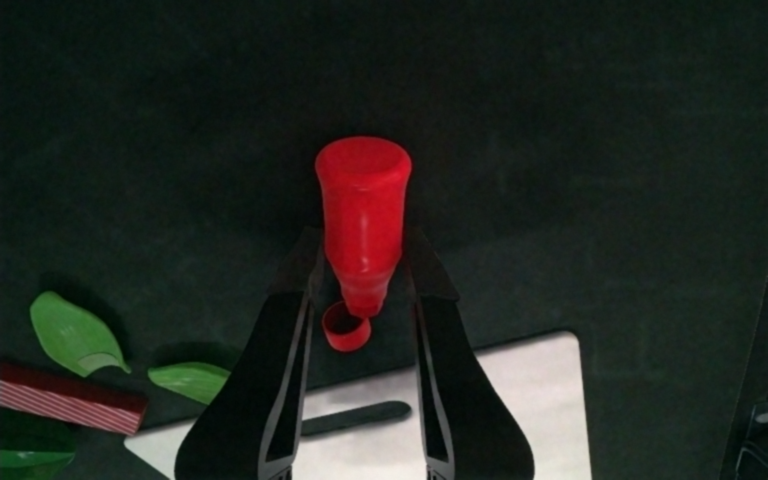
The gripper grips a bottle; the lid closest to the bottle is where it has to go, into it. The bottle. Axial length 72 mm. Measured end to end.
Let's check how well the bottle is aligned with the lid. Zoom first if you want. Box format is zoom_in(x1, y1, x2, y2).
zoom_in(270, 200, 450, 380)
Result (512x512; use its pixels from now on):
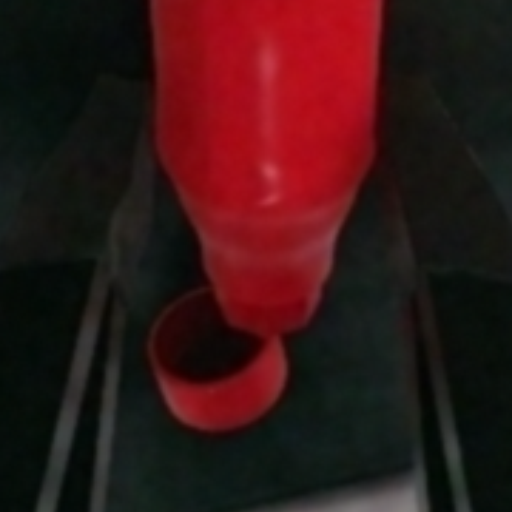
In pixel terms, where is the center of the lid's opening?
(211, 334)
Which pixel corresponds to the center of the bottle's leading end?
(268, 296)
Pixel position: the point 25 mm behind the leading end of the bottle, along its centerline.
(267, 177)
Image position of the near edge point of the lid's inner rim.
(223, 377)
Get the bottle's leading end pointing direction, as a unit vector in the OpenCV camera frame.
[-0.03, 0.76, 0.65]
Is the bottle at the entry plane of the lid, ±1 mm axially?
No
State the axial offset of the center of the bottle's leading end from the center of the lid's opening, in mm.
7
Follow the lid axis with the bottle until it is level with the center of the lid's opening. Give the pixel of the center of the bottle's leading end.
(276, 326)
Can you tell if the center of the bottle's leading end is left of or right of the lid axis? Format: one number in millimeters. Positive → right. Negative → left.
+10
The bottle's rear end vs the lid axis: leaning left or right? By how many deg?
10 deg right
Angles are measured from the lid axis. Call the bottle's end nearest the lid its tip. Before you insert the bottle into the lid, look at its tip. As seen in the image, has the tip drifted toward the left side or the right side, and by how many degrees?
The left side, 10 degrees
